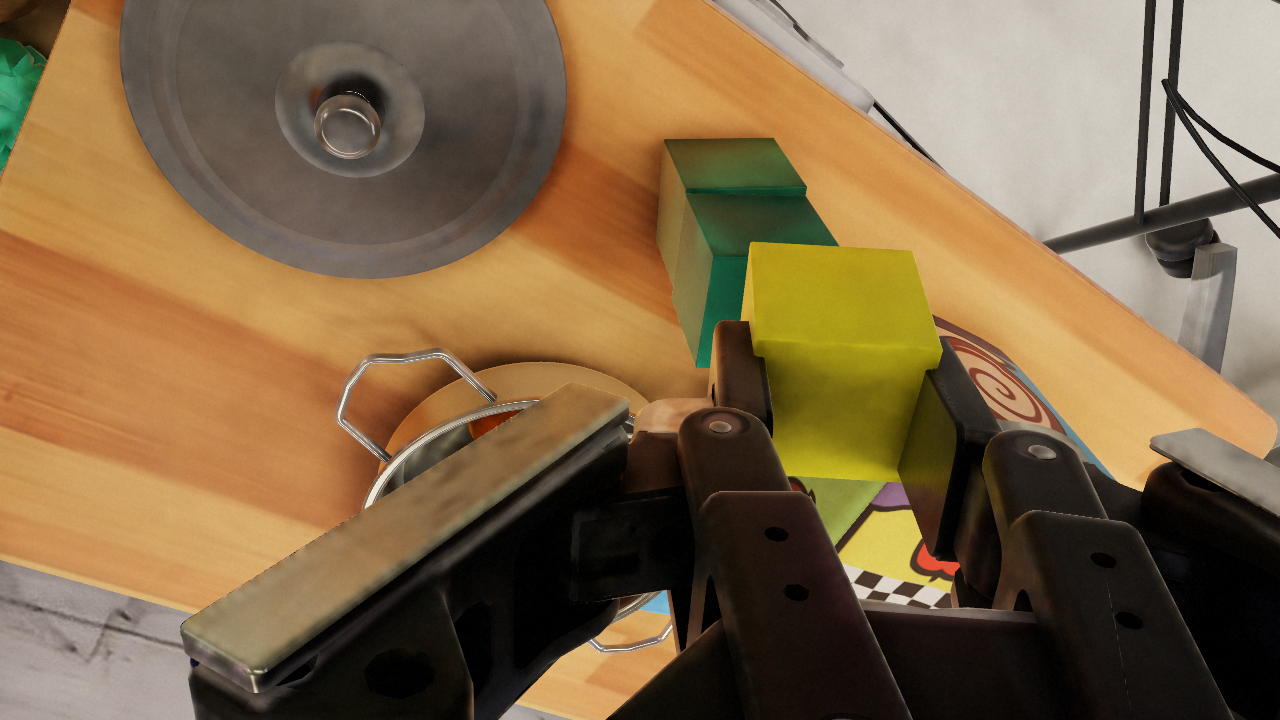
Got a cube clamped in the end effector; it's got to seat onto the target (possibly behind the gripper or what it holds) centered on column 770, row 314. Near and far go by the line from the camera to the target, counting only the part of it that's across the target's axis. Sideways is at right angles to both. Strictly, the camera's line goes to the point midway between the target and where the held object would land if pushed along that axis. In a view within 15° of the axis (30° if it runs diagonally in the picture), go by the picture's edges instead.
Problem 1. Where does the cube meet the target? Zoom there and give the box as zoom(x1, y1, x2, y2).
zoom(610, 20, 1060, 470)
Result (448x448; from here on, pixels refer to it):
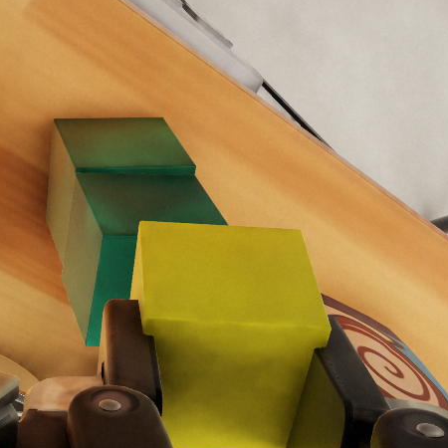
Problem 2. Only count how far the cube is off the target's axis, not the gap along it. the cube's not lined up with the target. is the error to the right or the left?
to the right
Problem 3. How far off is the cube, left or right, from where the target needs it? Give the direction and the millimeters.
8.7 mm right
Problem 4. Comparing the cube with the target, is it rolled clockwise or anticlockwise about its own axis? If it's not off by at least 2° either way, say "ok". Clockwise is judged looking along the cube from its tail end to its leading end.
anticlockwise
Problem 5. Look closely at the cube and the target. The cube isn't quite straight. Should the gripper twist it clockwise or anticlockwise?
clockwise
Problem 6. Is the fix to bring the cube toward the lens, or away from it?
Away from the lens, 13.9 mm.
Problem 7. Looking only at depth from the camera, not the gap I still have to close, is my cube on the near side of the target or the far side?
It's on the near side.
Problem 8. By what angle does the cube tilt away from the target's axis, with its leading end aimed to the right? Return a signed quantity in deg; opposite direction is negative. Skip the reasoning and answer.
12
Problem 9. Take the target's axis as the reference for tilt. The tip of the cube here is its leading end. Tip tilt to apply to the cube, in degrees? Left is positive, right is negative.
+12°
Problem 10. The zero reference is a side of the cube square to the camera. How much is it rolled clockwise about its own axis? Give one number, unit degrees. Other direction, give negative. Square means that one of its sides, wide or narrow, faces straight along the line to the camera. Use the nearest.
15
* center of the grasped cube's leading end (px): [208, 291]
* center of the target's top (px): [159, 293]
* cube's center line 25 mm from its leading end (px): [221, 380]
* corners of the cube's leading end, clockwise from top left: [139, 220], [302, 229], [270, 356], [123, 347]
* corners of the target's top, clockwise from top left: [103, 234], [238, 235], [209, 346], [84, 348]
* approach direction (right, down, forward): [-0.16, -0.58, 0.80]
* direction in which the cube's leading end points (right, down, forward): [0.06, -0.63, 0.77]
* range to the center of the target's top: 21.2 cm
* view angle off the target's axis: 37°
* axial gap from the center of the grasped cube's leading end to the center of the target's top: 24.8 mm
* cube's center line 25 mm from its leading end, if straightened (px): [254, 372]
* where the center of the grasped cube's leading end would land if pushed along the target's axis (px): [171, 227]
